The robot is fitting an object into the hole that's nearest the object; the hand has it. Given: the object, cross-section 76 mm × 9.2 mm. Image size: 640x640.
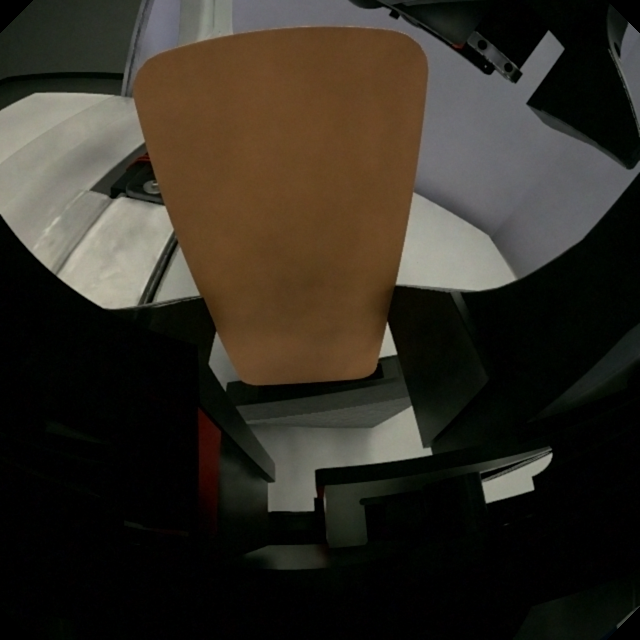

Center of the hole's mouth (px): [318, 381]
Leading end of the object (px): [307, 376]
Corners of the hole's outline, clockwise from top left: [258, 383], [380, 362], [384, 377], [257, 397]
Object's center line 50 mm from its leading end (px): [301, 321]
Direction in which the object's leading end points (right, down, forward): [0.03, 0.64, 0.77]
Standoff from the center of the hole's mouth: 8.3 mm
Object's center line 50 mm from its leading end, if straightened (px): [282, 316]
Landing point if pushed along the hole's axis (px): [311, 383]
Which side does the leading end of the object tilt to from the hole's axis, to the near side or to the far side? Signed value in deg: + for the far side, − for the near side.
7
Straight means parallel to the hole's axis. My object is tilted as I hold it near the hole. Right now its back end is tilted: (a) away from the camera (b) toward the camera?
b
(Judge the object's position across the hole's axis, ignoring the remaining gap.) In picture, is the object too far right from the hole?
No
